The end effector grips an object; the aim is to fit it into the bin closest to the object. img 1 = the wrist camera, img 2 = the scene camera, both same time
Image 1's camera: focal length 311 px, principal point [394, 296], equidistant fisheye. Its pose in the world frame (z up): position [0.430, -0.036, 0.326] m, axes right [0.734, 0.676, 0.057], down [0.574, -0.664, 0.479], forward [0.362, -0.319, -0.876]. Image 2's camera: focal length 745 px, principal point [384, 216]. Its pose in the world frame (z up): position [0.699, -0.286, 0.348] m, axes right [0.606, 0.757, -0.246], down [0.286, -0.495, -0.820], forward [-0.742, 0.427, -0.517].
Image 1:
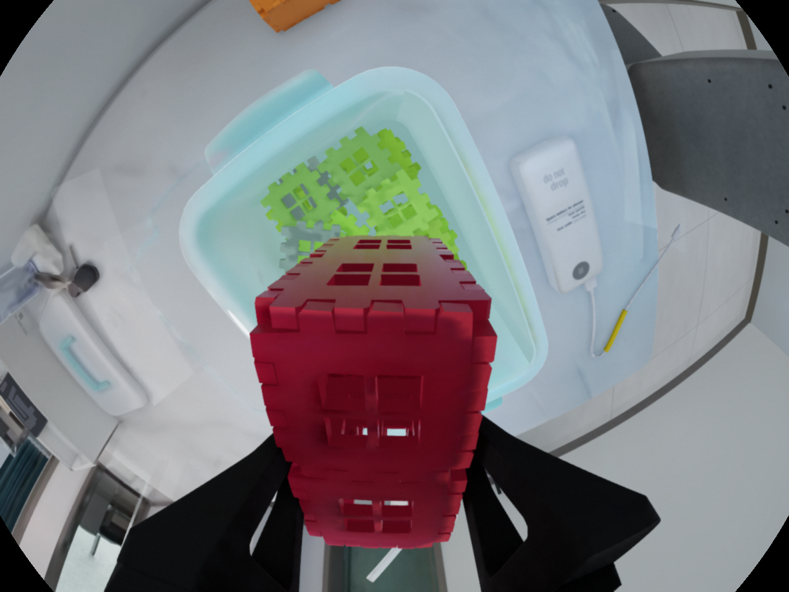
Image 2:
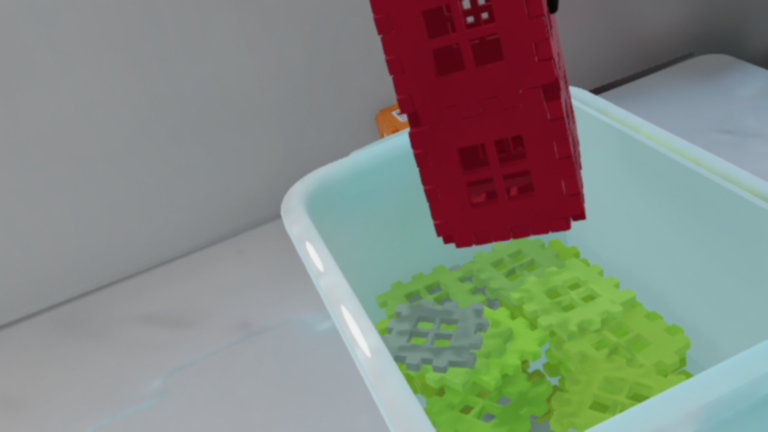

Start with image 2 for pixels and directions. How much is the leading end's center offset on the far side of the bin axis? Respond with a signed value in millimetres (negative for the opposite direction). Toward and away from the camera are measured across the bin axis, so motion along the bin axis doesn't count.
0.1
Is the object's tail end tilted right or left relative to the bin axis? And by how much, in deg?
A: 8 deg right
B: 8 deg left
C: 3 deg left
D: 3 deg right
C
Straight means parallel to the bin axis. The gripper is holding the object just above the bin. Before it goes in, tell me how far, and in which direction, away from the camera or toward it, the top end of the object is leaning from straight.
10 degrees, away from the camera
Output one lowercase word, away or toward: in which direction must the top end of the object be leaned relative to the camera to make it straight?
toward
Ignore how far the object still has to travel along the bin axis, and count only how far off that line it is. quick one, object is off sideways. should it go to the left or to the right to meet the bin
to the left
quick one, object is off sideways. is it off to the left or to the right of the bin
to the right
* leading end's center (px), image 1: [385, 326]
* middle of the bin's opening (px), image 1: [382, 311]
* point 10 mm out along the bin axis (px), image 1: [382, 320]
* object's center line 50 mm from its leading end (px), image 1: [382, 377]
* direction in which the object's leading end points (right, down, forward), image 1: [0.01, -0.33, 0.94]
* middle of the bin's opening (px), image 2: [520, 219]
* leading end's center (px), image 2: [517, 186]
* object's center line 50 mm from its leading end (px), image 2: [490, 71]
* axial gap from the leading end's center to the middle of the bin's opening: 16.5 mm
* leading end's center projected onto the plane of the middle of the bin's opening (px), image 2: [523, 218]
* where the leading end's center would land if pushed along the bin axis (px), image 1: [384, 311]
